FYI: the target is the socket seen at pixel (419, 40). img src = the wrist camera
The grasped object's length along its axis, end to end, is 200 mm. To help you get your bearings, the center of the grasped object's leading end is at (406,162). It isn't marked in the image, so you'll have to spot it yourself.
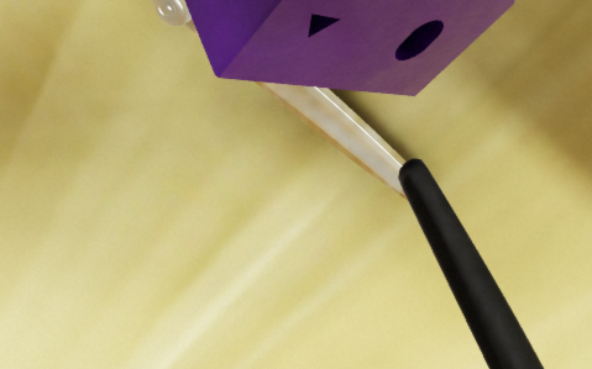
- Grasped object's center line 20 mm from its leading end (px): (482,305)
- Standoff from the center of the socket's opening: 11 mm
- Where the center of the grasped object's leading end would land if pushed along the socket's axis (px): (371,89)
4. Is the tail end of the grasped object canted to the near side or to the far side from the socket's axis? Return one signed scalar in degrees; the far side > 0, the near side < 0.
-3
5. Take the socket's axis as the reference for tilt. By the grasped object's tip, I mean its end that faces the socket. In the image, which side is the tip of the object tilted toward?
Left
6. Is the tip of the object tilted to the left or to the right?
The tip is tilted to the left.
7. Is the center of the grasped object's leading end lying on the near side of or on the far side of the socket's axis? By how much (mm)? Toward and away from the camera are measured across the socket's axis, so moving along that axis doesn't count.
Far side, 6 mm
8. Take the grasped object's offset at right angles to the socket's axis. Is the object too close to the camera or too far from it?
Too far
